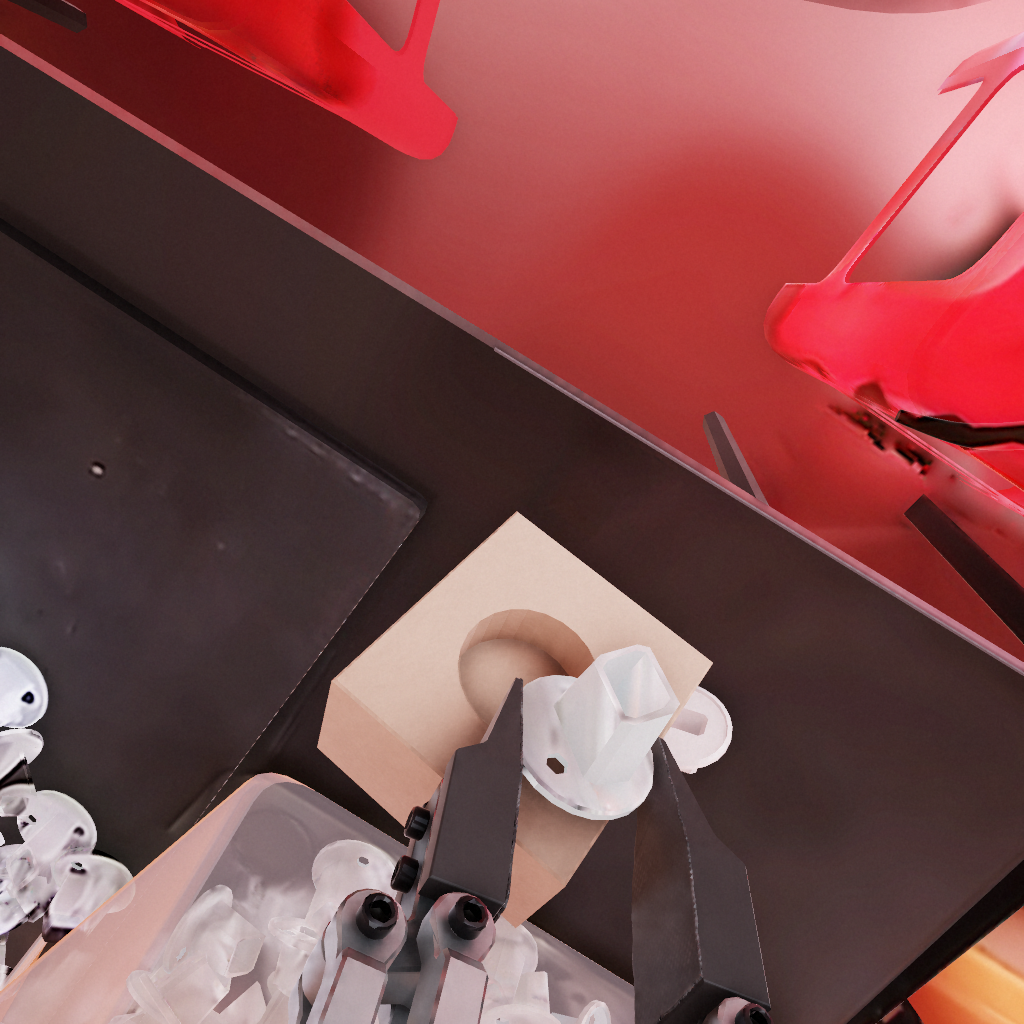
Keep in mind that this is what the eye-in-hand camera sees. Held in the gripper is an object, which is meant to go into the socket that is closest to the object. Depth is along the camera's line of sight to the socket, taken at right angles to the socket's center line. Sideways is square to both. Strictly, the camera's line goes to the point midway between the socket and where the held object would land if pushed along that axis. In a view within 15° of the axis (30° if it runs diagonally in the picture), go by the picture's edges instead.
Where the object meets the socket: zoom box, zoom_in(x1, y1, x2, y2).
zoom_in(260, 414, 870, 1024)
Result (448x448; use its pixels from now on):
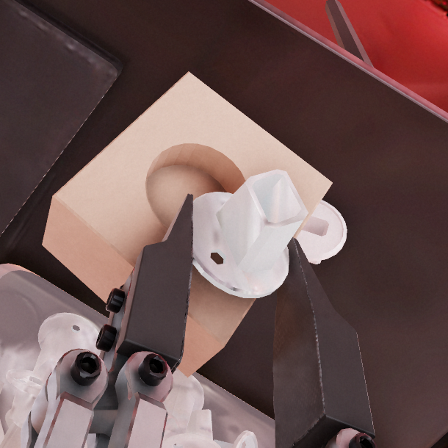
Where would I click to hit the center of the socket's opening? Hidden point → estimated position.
(198, 190)
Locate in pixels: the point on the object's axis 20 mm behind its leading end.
(267, 202)
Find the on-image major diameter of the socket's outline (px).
110 px
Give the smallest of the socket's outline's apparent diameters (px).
93 px
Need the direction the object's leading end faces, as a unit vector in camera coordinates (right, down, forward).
[-0.40, 0.72, 0.57]
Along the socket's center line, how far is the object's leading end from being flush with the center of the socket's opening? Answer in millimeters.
7.8 mm
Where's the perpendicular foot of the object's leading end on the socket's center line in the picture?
(205, 178)
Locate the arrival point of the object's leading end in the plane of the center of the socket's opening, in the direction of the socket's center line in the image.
(225, 254)
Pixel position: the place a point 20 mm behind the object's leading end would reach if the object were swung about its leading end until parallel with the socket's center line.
(258, 214)
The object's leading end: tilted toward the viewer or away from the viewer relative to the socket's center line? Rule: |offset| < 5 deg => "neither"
Toward
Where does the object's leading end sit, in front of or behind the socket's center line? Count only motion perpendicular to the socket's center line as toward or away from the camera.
In front
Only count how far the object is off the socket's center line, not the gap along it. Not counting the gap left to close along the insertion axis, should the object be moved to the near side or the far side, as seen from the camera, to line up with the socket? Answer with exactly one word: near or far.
far
